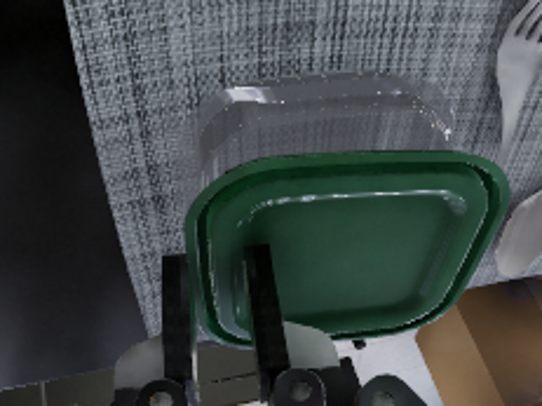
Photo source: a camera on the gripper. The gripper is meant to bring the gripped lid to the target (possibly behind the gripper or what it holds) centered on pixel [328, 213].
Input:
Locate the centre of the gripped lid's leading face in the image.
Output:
[341, 256]
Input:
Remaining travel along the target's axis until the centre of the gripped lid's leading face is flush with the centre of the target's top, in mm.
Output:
23.3 mm
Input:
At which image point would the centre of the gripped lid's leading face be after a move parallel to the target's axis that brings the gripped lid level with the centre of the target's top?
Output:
[318, 202]
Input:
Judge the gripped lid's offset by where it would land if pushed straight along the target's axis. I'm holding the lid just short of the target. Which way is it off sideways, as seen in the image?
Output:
Left.
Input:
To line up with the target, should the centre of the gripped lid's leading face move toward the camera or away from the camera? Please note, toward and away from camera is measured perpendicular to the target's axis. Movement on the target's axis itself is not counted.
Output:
away
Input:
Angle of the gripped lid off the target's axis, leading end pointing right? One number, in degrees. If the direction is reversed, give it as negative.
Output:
7
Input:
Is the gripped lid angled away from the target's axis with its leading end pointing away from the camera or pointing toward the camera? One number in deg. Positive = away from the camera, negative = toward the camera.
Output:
0
